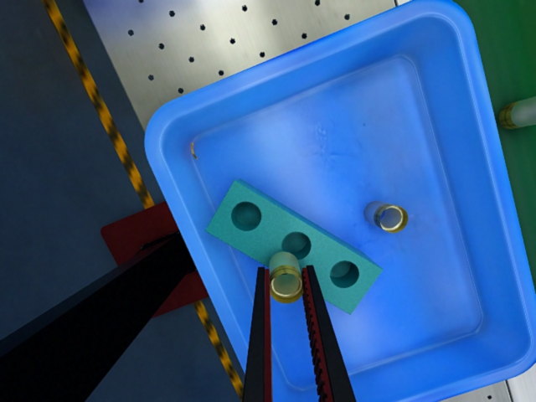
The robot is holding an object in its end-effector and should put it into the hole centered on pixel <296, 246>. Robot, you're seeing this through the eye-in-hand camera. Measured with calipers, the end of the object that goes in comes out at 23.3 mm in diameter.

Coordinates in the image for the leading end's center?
(283, 264)
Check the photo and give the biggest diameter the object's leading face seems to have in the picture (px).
29 px
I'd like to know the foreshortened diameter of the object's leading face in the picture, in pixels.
26 px
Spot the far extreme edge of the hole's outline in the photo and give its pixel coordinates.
(299, 259)
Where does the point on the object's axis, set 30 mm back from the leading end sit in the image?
(286, 288)
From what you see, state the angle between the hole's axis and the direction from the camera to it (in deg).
21 deg
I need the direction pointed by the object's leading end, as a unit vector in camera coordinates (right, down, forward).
[0.01, -0.24, 0.97]
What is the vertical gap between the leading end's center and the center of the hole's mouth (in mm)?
2.6 mm
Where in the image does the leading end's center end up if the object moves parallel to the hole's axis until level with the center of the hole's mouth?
(283, 263)
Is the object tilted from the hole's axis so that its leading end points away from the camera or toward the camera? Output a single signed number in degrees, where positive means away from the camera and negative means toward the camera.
-6
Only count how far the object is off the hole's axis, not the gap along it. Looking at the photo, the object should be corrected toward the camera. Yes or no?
Yes
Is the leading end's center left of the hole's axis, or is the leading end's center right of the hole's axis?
left
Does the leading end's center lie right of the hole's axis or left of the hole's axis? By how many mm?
left, 13.6 mm
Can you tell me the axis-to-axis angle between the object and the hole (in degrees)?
6 deg
